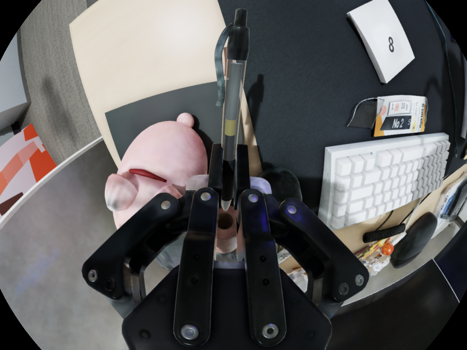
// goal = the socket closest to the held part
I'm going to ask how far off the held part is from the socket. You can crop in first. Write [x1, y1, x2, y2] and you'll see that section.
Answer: [170, 150, 270, 250]
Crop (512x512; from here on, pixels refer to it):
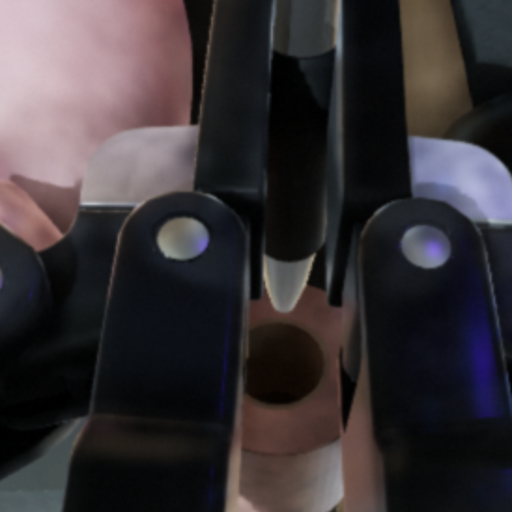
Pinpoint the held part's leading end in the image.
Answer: (283, 304)
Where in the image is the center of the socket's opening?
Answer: (277, 362)
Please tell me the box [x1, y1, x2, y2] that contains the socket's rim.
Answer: [230, 322, 324, 404]
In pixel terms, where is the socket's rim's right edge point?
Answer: (324, 364)
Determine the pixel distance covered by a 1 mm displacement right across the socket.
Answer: 6.0
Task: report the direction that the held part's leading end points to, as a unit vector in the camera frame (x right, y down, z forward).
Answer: [-0.08, 0.75, 0.65]
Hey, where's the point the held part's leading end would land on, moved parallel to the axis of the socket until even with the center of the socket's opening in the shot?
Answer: (283, 313)
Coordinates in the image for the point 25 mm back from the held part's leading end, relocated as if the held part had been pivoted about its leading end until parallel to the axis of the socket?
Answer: (287, 217)
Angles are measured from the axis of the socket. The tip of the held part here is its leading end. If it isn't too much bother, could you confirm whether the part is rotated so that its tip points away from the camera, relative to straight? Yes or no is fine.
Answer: No
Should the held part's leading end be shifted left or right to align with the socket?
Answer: Left
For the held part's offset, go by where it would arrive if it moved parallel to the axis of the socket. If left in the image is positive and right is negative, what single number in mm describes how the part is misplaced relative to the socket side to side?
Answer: -0.6 mm
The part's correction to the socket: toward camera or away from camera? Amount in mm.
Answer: Toward camera, 9.6 mm.
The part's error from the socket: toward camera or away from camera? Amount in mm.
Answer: Away from camera, 9.6 mm.
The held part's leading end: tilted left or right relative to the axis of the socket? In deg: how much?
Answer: 1.1° left
